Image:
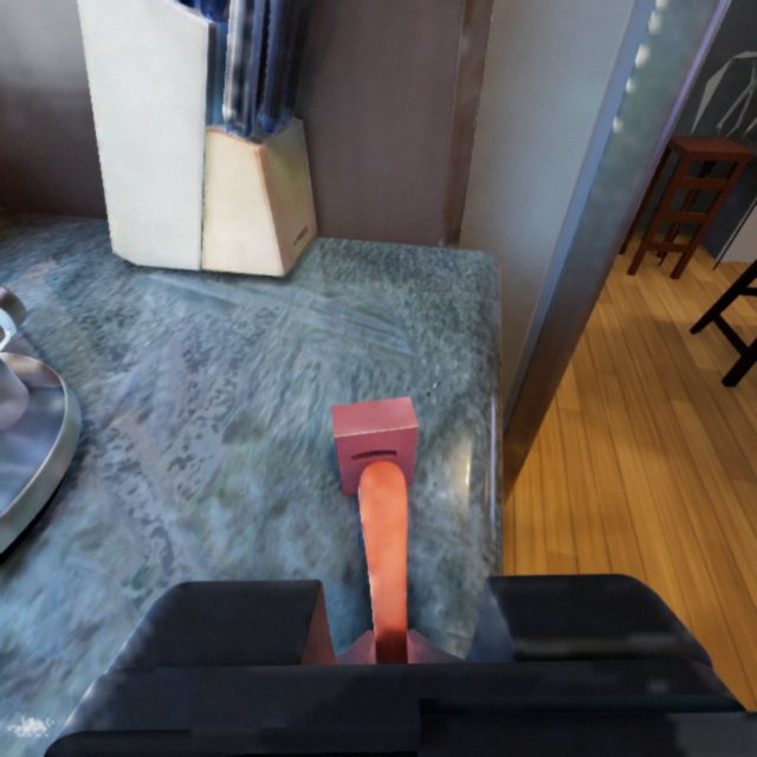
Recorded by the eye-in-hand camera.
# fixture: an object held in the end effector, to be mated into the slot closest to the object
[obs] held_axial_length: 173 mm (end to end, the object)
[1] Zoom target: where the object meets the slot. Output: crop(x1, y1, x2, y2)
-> crop(240, 410, 500, 670)
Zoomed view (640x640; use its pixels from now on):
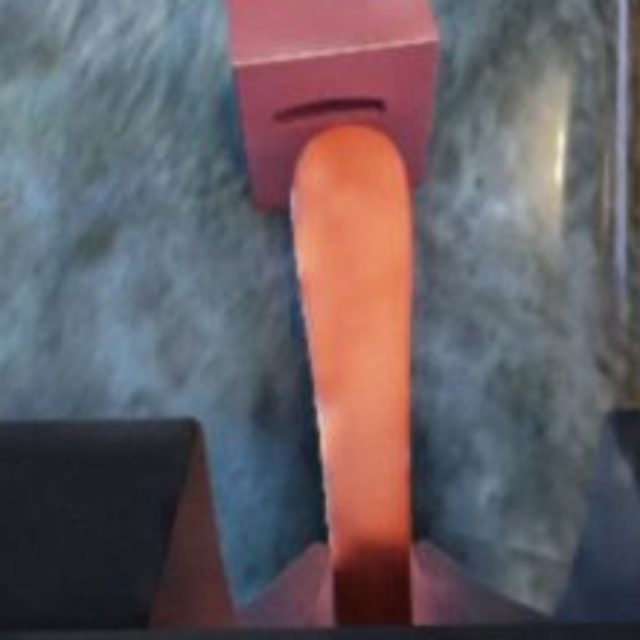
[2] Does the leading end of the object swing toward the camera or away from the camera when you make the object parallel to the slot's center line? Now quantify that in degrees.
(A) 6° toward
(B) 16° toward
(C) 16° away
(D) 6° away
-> D
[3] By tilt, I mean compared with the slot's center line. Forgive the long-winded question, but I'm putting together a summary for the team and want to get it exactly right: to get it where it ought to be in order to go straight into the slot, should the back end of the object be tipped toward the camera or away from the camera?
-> Toward
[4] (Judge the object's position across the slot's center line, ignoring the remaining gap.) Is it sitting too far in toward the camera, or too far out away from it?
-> Too far out away from it
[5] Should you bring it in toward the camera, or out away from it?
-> In toward the camera
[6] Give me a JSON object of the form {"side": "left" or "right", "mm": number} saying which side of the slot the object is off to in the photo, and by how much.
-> {"side": "right", "mm": 3.2}
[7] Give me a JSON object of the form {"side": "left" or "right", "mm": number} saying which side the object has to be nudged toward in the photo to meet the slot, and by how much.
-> {"side": "left", "mm": 3.2}
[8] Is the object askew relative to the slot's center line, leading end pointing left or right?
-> right
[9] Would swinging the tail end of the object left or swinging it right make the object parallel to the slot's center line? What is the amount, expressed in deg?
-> right, 6°
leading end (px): (348, 129)
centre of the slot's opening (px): (328, 111)
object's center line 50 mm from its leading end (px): (367, 405)
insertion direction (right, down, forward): [-0.15, -0.68, 0.71]
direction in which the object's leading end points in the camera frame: [-0.06, -0.76, 0.64]
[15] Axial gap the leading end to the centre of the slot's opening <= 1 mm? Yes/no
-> yes
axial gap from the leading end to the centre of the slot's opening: 0.4 mm
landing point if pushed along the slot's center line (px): (348, 128)
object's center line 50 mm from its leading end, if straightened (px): (397, 392)
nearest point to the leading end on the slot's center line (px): (328, 113)
